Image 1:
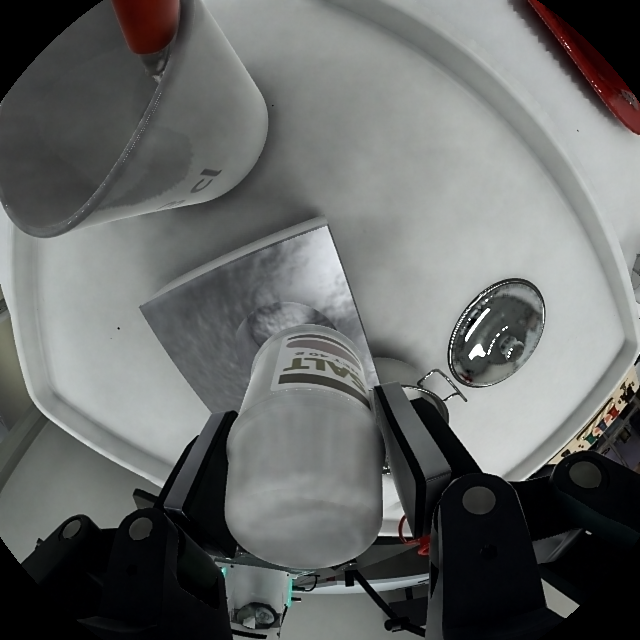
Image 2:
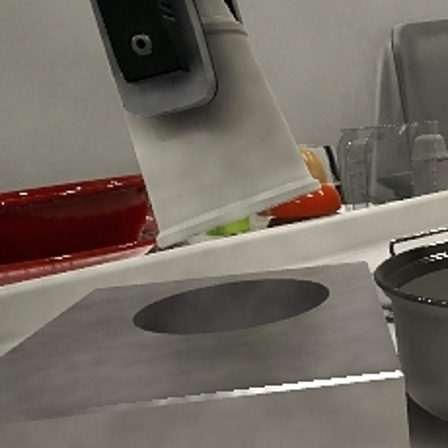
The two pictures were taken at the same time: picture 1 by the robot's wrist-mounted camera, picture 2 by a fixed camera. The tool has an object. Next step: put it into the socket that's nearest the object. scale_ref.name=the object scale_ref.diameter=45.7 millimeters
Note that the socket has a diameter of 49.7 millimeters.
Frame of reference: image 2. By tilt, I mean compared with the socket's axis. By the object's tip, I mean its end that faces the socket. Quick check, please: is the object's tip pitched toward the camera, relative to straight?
Yes

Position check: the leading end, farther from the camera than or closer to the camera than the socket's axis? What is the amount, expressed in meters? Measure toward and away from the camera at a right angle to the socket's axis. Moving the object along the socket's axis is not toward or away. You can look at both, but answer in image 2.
Farther, 0.0091 m

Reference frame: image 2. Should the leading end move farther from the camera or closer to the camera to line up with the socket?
Closer

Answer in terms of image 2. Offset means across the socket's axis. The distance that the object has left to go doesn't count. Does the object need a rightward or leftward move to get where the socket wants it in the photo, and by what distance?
Leftward, 4.6 mm

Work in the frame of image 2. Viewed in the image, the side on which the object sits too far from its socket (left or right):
Right

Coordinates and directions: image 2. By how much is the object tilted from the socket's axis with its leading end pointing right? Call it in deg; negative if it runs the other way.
14

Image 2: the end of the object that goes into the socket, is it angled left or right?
right
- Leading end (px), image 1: [309, 380]
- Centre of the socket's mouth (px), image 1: [287, 351]
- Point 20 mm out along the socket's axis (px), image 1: [283, 379]
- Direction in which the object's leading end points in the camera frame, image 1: [-0.01, -0.20, 0.98]
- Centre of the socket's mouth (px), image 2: [234, 302]
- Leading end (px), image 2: [243, 218]
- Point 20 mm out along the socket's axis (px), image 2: [226, 227]
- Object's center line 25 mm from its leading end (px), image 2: [210, 131]
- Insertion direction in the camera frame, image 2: [0.08, 0.99, 0.11]
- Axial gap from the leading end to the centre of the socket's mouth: 0.0207 m
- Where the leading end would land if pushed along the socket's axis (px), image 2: [251, 292]
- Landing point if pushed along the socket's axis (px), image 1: [309, 351]

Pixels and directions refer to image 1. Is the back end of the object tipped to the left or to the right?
left
